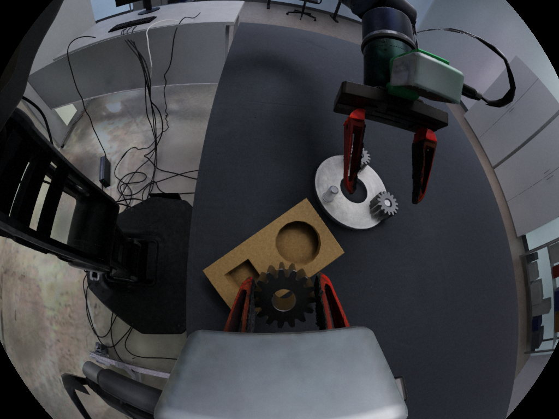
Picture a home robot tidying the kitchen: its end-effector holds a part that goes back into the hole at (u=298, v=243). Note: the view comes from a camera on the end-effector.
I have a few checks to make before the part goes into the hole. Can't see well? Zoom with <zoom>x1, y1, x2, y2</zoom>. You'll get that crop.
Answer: <zoom>180, 200, 370, 390</zoom>
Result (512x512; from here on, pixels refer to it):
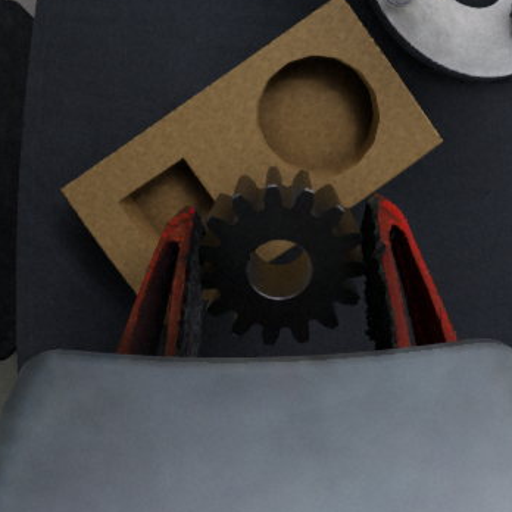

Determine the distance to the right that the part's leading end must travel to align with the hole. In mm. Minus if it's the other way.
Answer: 13

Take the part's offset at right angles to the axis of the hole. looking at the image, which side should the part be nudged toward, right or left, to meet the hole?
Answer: right

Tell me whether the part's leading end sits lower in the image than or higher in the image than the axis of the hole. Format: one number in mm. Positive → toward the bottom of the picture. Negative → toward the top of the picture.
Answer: 30

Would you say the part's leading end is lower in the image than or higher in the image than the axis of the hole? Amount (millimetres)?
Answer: lower, 30 mm

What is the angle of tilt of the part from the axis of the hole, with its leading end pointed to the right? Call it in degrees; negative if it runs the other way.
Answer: -0.5

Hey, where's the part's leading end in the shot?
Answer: (279, 239)

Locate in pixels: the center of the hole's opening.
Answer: (318, 117)

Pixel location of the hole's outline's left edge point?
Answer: (255, 117)

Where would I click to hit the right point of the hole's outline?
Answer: (379, 116)

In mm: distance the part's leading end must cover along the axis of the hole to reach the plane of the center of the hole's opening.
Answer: Unclear from nearly end-on: roughly 27 to 48 mm. A side view would help.

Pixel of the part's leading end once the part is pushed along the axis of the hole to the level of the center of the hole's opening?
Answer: (280, 200)
